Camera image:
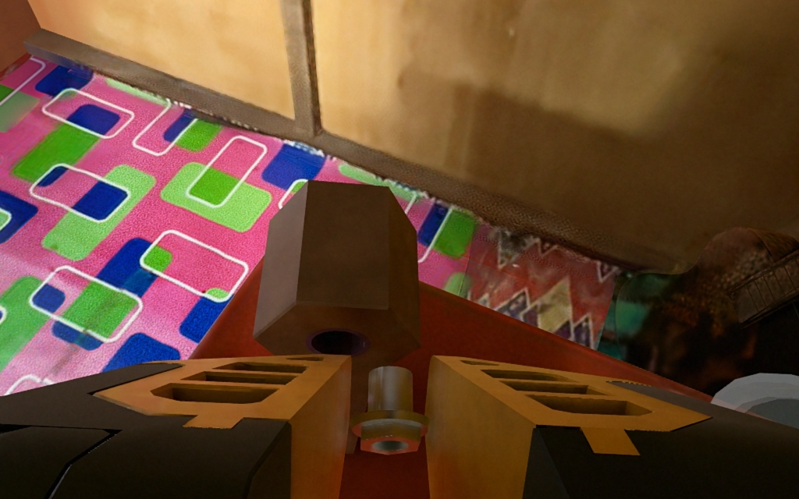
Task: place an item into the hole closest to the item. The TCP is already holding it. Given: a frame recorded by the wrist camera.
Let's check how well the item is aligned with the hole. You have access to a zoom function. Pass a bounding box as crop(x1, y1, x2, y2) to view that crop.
crop(280, 229, 550, 499)
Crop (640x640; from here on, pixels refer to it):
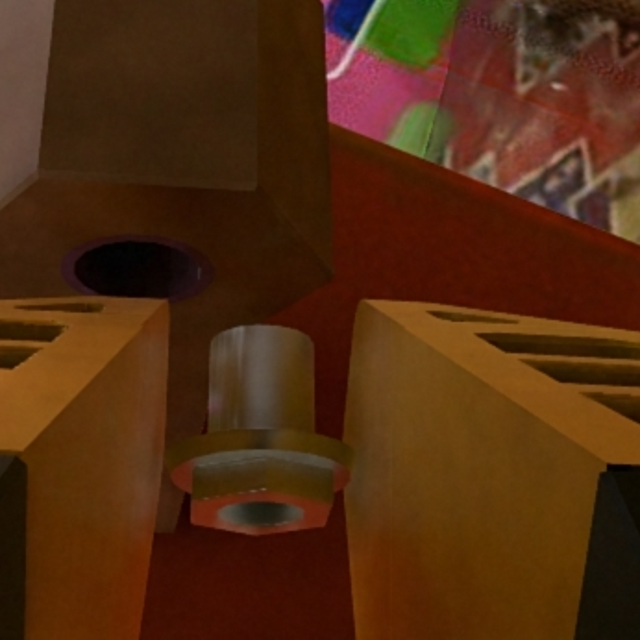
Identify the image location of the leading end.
(261, 344)
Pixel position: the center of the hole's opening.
(137, 271)
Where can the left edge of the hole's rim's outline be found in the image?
(73, 270)
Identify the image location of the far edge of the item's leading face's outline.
(259, 364)
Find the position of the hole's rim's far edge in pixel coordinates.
(138, 300)
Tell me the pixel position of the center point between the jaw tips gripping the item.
(263, 391)
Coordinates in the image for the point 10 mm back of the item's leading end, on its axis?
(261, 474)
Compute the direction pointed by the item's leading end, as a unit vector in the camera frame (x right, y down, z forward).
[0.00, -0.84, 0.55]
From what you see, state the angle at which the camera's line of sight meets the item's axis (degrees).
68°
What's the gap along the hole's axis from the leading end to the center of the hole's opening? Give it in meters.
0.0061 m
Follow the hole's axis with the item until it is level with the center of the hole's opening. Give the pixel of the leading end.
(261, 273)
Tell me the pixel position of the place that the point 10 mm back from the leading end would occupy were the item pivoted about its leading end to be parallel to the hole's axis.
(262, 471)
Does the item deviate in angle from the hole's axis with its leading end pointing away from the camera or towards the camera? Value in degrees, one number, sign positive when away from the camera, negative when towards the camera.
-3
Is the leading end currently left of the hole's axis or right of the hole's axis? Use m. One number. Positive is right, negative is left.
+0.0099
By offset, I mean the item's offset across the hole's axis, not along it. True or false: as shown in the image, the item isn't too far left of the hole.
True
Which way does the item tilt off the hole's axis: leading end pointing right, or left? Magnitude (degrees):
0°
